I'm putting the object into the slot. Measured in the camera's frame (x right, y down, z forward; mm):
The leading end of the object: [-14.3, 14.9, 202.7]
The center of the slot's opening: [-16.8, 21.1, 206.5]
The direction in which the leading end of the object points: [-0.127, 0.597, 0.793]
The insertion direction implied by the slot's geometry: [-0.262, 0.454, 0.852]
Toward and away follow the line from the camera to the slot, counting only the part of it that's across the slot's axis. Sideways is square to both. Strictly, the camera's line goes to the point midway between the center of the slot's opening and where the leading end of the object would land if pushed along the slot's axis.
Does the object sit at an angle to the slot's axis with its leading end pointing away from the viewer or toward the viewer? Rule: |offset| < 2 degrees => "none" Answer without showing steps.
toward

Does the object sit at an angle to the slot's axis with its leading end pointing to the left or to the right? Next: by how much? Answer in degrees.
11 degrees right

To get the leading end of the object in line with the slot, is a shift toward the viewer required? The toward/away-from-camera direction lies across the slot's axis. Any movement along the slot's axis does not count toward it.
yes
